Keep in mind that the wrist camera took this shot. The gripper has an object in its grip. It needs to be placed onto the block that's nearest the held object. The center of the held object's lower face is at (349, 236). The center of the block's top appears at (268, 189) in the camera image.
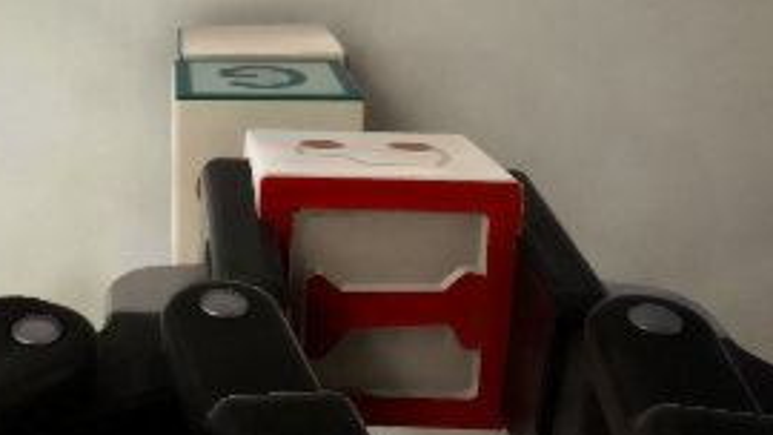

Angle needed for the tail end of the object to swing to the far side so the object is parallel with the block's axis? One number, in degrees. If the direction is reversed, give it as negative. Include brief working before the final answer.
Leading end at (349, 236)
20 mm back along its center line: (372, 279)
If it were straight, that would be at (372, 291)
The difference has a component of 11.2 px to the near side
At about 7.59 px/mm, that's 11.2 / 7.59 = 1.5 mm
Its tail end leans asin(1.5 / 20) = 4° that way, so its leading end points to the far side
So: 4
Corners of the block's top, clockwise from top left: (173, 96), (368, 97), (361, 280), (172, 278)
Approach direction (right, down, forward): [0.05, -0.23, 0.97]
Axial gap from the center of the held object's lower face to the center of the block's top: 25.0 mm
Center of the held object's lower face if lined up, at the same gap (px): (282, 243)
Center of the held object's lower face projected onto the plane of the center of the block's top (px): (327, 182)
